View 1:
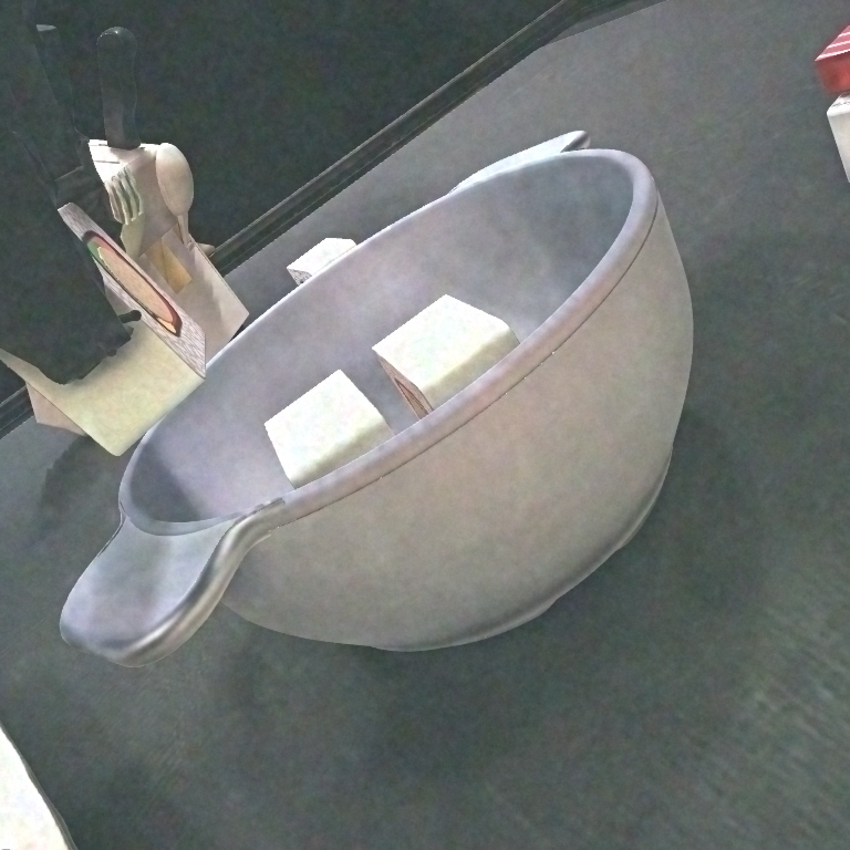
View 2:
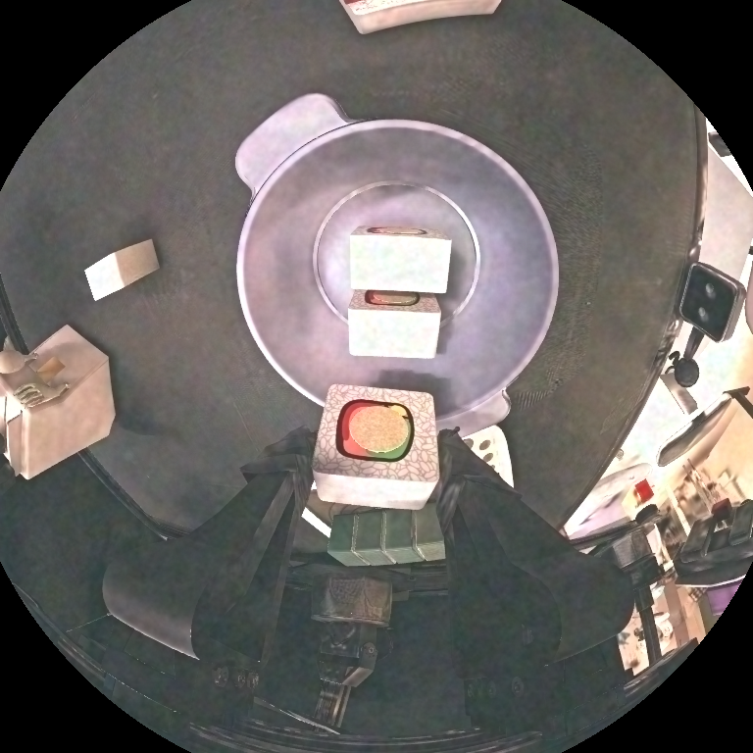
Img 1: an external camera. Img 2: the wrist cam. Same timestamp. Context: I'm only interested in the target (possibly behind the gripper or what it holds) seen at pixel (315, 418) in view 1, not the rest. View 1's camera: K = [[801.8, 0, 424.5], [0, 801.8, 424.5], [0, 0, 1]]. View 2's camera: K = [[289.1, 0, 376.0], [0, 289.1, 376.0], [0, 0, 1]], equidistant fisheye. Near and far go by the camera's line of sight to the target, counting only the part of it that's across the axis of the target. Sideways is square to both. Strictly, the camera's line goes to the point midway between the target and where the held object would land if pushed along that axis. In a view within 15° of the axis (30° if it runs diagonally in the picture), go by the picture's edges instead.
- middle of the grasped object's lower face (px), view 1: [260, 413]
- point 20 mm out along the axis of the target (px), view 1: [257, 340]
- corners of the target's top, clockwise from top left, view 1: [261, 423], [338, 367], [381, 411], [287, 480]
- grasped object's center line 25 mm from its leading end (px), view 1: [170, 325]
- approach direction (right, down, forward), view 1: [0.51, 0.75, 0.42]
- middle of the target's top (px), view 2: [394, 335]
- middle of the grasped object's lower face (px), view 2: [383, 360]
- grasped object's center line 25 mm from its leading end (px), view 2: [379, 406]
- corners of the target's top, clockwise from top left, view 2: [349, 309], [440, 312], [435, 359], [351, 356]
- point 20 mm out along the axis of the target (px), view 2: [394, 361]
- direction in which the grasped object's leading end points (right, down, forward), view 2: [0.07, -0.67, 0.74]
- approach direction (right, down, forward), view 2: [0.06, -0.57, 0.82]
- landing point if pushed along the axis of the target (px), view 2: [383, 352]
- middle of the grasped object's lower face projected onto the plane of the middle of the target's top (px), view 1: [278, 436]
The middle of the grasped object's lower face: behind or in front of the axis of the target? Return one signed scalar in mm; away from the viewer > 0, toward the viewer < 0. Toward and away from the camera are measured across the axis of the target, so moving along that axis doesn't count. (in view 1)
4.7
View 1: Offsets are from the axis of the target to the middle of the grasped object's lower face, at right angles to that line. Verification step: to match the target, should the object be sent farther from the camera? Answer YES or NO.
NO
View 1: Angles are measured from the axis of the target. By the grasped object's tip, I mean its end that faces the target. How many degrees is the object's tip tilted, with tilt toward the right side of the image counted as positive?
7°
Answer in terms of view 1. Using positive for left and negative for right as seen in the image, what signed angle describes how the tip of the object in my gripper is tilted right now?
-7°
